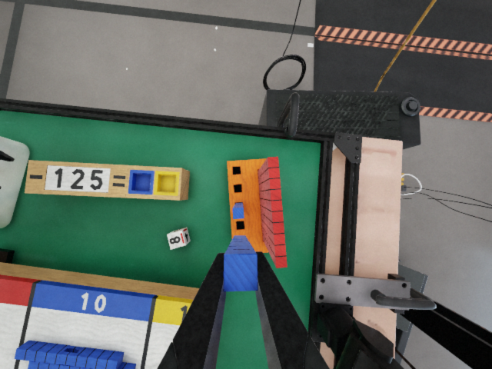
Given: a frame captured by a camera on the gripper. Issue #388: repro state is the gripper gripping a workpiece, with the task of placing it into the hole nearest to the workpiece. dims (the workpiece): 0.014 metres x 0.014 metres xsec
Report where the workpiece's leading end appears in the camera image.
(239, 241)

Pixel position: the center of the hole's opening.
(240, 225)

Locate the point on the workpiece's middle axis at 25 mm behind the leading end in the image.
(239, 243)

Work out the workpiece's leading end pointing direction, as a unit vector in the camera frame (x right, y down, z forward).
[-0.04, 0.24, 0.97]

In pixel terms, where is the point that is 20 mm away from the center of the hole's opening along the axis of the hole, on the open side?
(240, 227)

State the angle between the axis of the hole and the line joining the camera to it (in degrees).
10

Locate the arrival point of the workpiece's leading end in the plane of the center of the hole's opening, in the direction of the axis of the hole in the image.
(240, 223)

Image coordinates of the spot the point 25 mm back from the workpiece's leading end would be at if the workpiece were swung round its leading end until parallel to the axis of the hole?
(239, 247)

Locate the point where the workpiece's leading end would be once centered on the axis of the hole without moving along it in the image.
(239, 243)

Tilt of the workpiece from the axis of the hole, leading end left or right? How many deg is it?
1 degree left

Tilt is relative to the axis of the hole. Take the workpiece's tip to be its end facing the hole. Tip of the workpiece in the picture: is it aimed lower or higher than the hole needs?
lower

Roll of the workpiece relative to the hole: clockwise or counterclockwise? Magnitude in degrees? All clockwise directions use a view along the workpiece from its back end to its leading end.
Unclear from this view: somewhere between 25 degrees clockwise and 8 degrees counterclockwise. A closer look or another angle would help.
